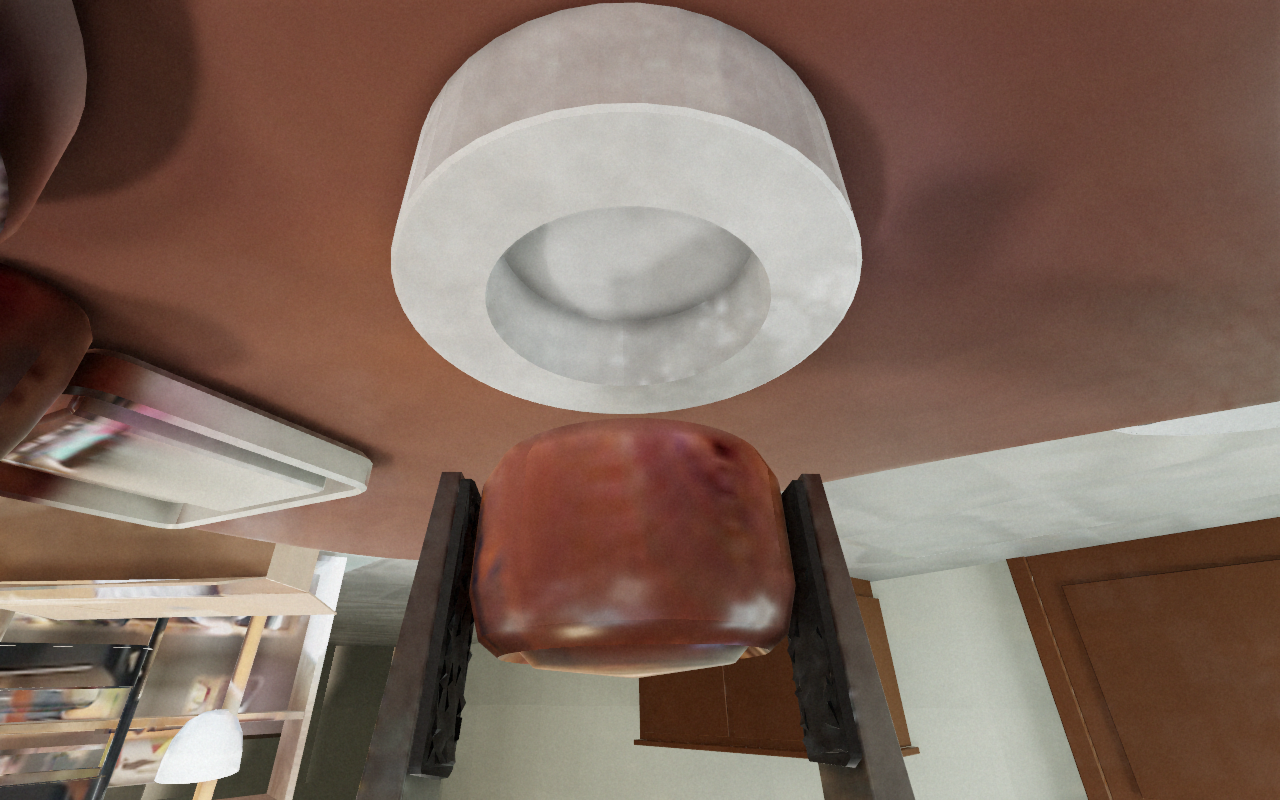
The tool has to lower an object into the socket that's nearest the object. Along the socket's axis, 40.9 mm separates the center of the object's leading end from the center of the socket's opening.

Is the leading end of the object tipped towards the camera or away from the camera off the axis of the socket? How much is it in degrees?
1 degree away
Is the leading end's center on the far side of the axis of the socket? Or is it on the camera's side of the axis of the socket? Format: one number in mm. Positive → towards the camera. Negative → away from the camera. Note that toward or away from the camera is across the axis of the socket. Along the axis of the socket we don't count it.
-9.7
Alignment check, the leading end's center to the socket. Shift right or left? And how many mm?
0.2 mm right
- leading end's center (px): (631, 478)
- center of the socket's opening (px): (629, 316)
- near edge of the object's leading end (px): (630, 416)
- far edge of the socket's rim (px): (630, 385)
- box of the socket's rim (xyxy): [485, 206, 771, 385]
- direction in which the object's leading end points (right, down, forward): [-0.02, -0.87, 0.50]
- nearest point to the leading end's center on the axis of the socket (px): (631, 463)
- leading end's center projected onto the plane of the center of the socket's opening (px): (628, 338)
